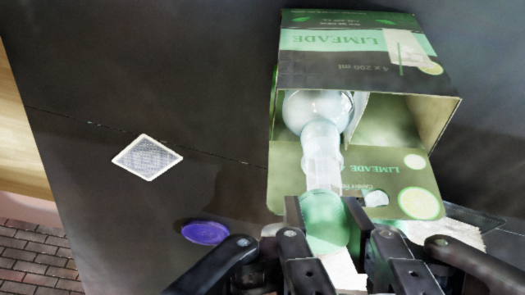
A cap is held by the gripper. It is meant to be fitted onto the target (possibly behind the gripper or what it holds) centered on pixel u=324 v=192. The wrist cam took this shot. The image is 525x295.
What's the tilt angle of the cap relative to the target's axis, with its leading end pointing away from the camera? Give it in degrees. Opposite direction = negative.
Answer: 13
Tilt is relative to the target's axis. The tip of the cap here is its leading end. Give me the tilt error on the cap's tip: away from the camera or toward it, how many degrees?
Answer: Away from the camera, 13°
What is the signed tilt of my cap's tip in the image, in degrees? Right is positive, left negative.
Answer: -6°
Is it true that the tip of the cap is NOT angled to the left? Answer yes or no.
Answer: no
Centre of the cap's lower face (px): [318, 205]
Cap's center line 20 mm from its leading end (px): [324, 234]
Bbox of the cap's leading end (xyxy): [295, 188, 341, 221]
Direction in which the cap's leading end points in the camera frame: [0.01, -0.56, 0.83]
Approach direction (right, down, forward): [0.06, -0.75, 0.66]
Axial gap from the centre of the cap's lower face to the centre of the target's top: 8 mm
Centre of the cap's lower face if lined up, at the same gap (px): [325, 205]
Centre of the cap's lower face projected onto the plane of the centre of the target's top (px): [317, 192]
